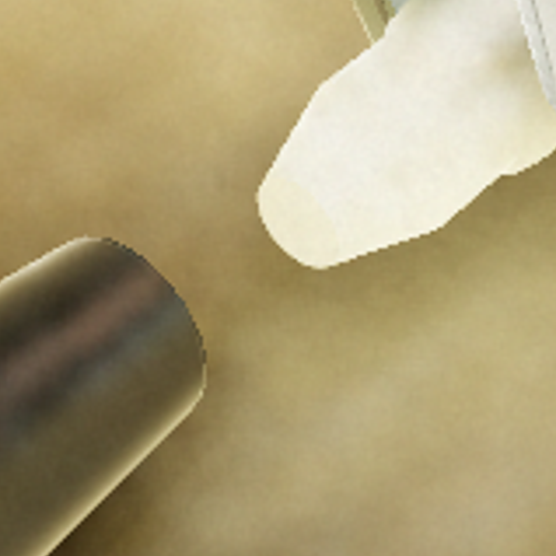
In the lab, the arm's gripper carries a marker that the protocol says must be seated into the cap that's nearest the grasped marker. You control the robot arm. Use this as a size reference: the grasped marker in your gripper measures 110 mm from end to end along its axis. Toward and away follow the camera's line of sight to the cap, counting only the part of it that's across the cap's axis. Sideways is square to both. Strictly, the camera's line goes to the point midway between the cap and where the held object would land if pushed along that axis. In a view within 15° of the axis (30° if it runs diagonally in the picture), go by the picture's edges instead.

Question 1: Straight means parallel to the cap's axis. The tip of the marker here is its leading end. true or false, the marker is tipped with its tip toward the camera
false

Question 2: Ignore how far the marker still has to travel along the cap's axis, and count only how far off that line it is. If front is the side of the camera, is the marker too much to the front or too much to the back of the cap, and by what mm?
Too much to the front, 3.4 mm.

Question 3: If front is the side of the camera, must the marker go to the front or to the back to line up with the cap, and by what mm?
To the back, 3.4 mm.

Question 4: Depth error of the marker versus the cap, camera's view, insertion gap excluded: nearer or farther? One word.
nearer

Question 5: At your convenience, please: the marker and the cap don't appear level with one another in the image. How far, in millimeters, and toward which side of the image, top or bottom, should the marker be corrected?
Toward the top, 1.6 mm
